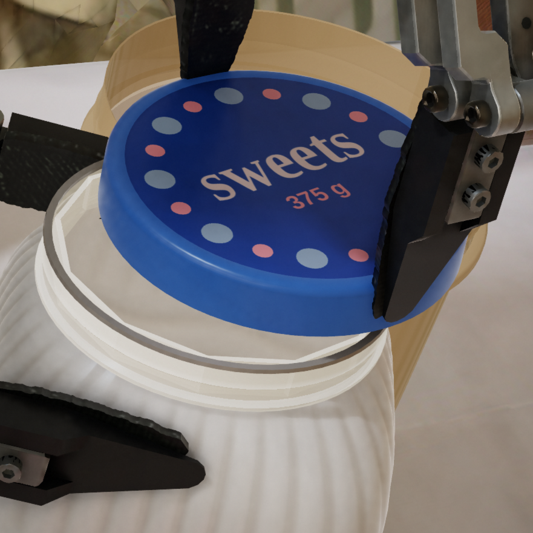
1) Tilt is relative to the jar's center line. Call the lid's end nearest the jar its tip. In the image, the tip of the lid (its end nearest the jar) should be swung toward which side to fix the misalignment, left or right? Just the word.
left
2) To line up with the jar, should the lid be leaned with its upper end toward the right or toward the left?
Its upper end should be leaned toward the right.
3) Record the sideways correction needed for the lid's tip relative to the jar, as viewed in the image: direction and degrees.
Left, 3°
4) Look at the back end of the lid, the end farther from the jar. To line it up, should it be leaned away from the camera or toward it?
Away
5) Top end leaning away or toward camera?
toward
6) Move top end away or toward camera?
away
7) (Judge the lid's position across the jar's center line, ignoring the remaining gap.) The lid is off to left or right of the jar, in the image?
Right
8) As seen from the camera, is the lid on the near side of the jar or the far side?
far
